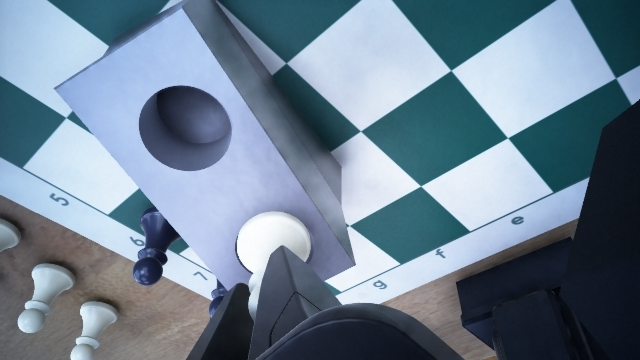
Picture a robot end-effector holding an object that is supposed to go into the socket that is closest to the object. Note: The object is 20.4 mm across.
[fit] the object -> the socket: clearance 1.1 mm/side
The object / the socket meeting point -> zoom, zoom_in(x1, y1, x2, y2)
zoom_in(200, 170, 360, 330)
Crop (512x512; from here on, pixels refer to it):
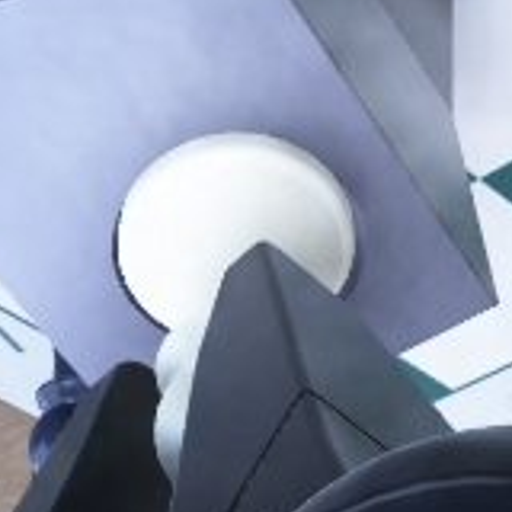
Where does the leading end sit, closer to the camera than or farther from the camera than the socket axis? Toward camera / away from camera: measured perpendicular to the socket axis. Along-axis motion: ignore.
Closer
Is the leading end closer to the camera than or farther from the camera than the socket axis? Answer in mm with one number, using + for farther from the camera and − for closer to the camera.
-2.4
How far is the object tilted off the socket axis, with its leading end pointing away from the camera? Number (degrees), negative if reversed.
0
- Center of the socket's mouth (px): (239, 249)
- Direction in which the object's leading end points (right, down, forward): [-0.08, -0.44, 0.90]
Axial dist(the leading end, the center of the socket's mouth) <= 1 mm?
Yes
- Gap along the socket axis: 0.1 mm
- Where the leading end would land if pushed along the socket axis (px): (237, 227)
